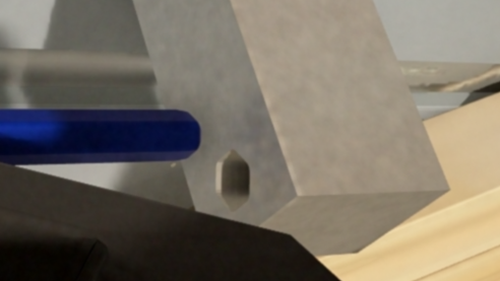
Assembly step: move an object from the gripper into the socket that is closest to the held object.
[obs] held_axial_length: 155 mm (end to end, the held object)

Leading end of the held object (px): [193, 135]
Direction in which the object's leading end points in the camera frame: [0.82, 0.05, 0.57]
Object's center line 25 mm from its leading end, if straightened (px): [20, 135]
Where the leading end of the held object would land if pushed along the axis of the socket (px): [224, 134]
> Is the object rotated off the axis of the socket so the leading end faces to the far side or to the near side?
Far side
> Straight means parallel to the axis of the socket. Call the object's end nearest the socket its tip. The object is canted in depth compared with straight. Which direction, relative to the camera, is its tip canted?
Away from the camera
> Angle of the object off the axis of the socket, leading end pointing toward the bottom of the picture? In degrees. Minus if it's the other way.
0
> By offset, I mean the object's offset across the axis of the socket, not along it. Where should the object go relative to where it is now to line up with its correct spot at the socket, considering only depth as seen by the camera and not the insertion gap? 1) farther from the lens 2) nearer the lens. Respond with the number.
2
